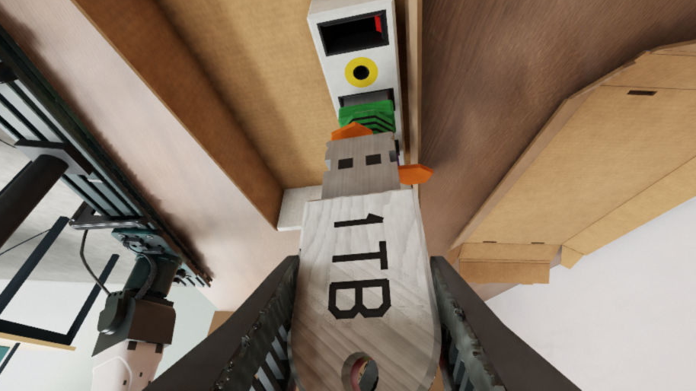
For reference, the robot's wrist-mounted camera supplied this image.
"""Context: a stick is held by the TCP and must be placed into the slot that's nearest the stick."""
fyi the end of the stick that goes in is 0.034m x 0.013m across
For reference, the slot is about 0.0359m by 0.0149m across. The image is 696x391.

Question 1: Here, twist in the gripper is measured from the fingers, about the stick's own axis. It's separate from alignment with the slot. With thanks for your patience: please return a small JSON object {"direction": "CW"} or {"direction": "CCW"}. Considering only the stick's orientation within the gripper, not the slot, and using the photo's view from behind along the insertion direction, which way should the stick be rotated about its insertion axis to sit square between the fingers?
{"direction": "CW"}

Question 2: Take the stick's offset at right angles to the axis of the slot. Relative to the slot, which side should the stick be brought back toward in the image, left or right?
Left

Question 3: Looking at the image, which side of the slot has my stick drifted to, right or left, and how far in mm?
Right, 3.9 mm

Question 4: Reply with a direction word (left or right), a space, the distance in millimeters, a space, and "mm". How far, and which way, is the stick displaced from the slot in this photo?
right 3.9 mm

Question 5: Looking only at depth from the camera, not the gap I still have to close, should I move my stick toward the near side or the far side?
Toward the near side.

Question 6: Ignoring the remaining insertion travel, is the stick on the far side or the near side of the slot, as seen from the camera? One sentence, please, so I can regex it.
It is on the far side.
